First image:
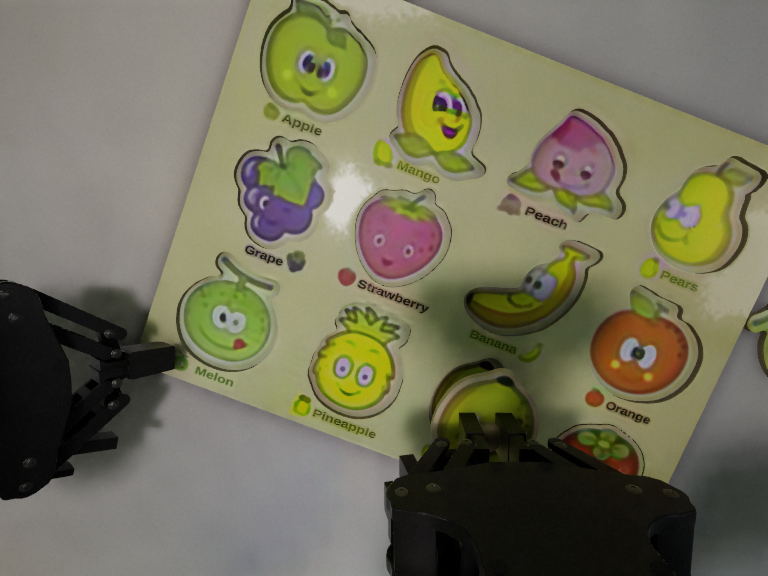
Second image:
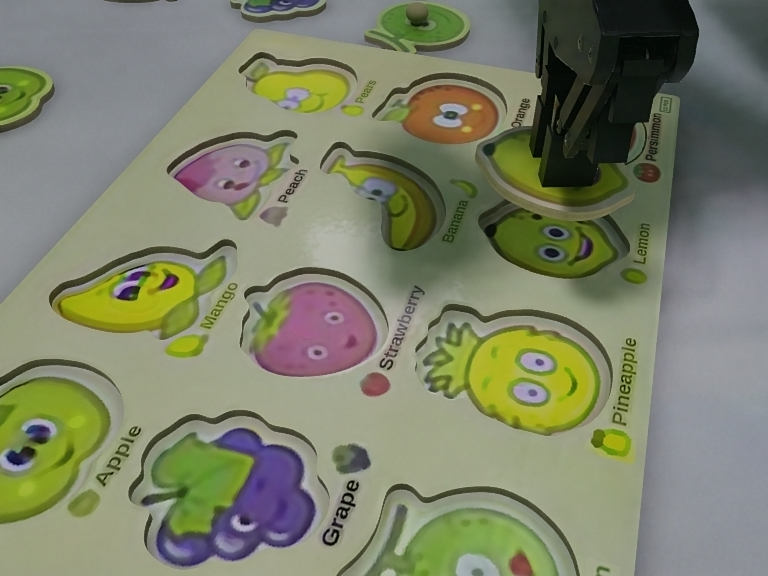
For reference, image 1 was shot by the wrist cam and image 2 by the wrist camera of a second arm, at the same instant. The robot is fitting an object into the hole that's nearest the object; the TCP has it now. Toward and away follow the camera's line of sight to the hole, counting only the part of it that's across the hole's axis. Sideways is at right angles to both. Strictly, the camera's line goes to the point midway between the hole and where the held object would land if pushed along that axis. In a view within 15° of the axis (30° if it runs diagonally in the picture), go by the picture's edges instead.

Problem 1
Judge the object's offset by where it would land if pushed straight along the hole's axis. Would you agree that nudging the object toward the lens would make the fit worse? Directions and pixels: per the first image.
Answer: Yes
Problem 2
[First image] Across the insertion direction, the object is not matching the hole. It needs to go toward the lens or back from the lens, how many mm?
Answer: Back from the lens, 6 mm.
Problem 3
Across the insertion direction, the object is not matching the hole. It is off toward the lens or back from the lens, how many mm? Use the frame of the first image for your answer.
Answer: Toward the lens, 6 mm.
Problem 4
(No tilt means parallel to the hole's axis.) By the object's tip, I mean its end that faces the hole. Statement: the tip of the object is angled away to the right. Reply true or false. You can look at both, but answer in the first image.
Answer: true
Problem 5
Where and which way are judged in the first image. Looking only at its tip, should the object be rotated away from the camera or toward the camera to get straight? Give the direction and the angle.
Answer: Away from the camera, 3.9°
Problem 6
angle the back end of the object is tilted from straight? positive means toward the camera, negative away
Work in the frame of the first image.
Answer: -3.9°
